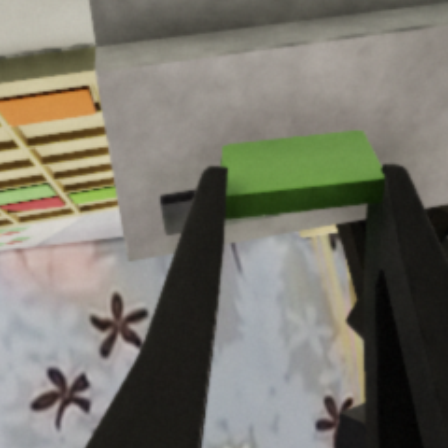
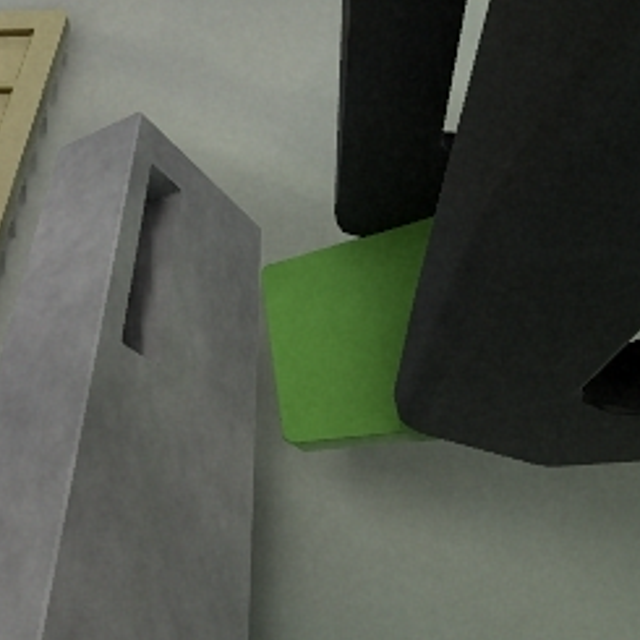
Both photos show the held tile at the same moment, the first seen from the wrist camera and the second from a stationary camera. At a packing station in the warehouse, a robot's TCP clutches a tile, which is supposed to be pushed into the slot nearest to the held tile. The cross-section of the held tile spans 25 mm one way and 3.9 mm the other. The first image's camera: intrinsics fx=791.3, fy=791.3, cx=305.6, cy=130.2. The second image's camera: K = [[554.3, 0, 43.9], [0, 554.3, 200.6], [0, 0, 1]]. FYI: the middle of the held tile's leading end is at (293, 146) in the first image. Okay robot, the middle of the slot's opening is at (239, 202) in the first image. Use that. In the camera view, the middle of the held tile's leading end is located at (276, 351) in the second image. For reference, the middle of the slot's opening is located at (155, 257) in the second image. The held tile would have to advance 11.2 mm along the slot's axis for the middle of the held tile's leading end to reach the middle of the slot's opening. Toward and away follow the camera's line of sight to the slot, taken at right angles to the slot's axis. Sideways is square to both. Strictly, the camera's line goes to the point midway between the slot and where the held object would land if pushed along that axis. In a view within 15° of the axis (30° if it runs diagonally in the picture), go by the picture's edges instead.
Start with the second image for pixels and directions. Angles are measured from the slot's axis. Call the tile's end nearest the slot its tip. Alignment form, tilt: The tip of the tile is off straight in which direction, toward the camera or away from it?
The tip is off straight by 6° toward the camera.
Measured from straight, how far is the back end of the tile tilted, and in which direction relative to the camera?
6°, away from the camera
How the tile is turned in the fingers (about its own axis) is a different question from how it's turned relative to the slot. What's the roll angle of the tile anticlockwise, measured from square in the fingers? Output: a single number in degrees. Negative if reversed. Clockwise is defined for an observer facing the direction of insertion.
10
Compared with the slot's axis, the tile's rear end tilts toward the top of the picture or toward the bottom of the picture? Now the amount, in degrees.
7 degrees up
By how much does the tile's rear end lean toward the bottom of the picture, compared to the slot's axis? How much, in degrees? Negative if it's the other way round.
-7
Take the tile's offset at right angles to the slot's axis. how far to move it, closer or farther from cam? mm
closer, 7 mm
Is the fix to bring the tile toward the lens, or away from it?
Toward the lens, 7 mm.
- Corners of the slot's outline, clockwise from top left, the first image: (159, 195), (311, 170), (315, 209), (165, 236)
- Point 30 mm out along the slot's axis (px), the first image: (268, 276)
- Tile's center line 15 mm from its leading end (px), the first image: (300, 176)
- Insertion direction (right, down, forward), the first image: [-0.23, -0.30, 0.92]
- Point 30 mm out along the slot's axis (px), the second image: (381, 206)
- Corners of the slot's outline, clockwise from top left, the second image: (151, 162), (182, 190), (160, 367), (120, 342)
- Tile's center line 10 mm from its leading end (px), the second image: (354, 335)
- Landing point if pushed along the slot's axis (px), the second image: (203, 356)
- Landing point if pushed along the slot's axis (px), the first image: (281, 127)
